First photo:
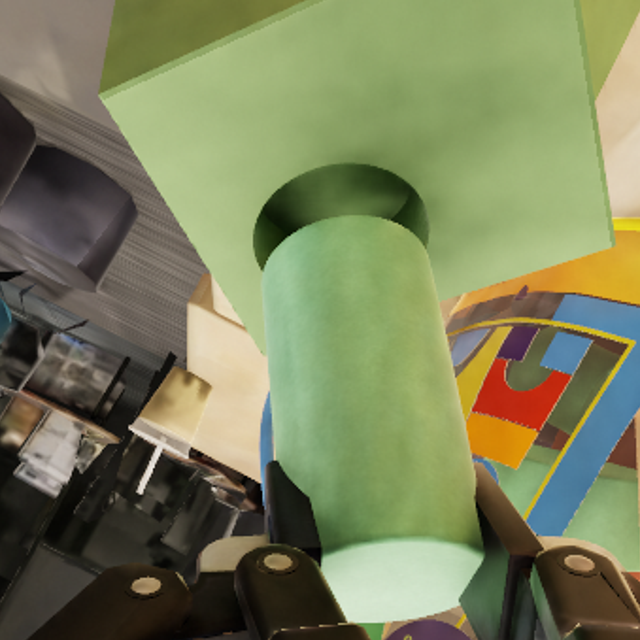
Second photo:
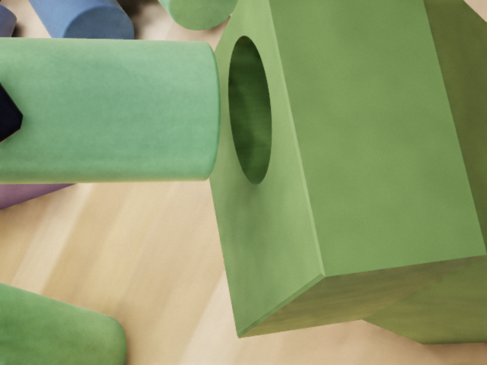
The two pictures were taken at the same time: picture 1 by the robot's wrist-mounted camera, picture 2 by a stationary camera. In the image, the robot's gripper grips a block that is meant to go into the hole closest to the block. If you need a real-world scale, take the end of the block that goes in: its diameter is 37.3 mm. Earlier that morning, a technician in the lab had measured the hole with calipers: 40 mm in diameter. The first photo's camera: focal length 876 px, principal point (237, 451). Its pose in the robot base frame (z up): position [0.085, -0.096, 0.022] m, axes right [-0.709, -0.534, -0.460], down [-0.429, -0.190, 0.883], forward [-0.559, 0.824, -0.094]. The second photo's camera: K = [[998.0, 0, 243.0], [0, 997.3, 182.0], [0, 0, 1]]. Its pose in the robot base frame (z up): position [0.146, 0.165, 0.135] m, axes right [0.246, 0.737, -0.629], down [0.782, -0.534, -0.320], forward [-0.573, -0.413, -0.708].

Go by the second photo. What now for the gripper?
Tilt the block's back end 5.5 degrees toward the bottom of the picture, pivoting on its leading end. Then slide it straight in.
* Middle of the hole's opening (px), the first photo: (340, 239)
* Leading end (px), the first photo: (344, 276)
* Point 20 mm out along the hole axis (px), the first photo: (346, 300)
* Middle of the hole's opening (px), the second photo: (248, 110)
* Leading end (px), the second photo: (206, 111)
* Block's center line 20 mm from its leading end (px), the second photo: (131, 110)
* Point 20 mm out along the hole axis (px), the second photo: (176, 117)
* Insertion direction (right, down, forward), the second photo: [0.96, -0.10, 0.27]
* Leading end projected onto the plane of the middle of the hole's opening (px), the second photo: (248, 108)
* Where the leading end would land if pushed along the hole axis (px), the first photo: (340, 242)
